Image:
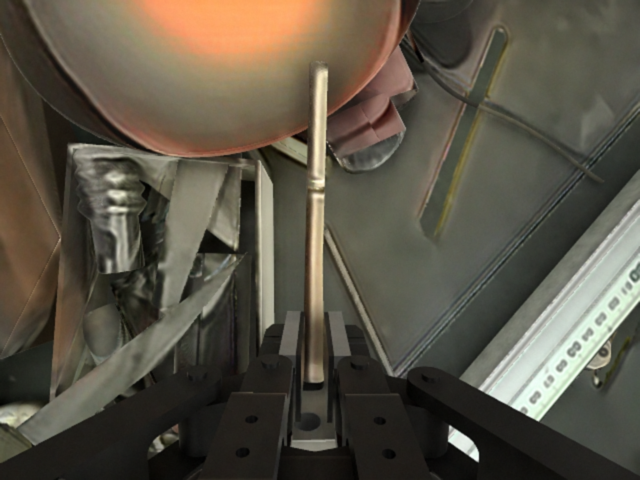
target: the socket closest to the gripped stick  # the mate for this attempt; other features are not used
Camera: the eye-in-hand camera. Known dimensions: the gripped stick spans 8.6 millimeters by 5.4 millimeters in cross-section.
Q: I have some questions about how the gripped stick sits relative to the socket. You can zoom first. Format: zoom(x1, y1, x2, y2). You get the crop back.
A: zoom(250, 280, 370, 400)
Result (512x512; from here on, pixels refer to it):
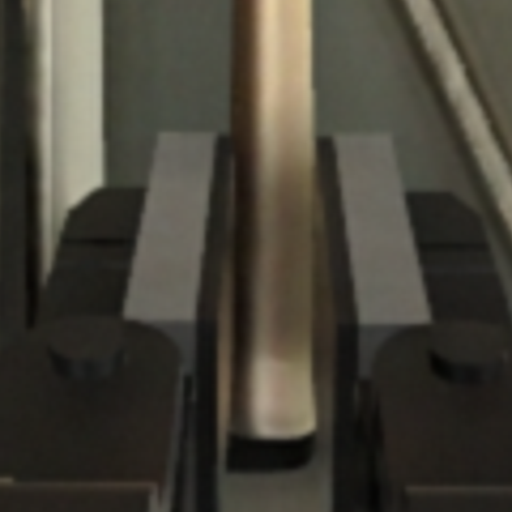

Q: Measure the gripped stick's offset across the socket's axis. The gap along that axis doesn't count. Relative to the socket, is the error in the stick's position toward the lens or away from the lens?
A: Toward the lens

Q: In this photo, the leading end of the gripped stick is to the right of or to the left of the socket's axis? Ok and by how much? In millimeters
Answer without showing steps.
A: 2 mm right

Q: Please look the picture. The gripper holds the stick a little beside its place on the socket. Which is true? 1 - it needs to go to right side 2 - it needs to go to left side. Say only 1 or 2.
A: 2

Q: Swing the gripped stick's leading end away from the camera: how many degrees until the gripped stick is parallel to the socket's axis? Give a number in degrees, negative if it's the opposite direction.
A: 2

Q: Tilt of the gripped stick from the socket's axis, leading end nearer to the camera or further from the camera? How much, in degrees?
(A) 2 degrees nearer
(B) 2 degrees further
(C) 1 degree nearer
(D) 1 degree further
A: A

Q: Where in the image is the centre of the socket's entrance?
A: (250, 441)

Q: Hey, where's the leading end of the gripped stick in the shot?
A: (270, 424)

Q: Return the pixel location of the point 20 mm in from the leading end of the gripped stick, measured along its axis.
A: (273, 225)

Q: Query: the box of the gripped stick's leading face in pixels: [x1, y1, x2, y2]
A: [223, 407, 317, 442]

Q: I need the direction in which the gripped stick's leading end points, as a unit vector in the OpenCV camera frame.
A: [-0.02, 0.97, 0.24]

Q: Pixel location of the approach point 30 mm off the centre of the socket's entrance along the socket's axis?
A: (245, 150)

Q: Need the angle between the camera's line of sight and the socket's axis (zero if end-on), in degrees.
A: 54

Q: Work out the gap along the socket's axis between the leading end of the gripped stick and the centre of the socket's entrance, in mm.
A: 3

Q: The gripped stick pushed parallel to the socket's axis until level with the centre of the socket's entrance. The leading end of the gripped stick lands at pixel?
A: (271, 454)
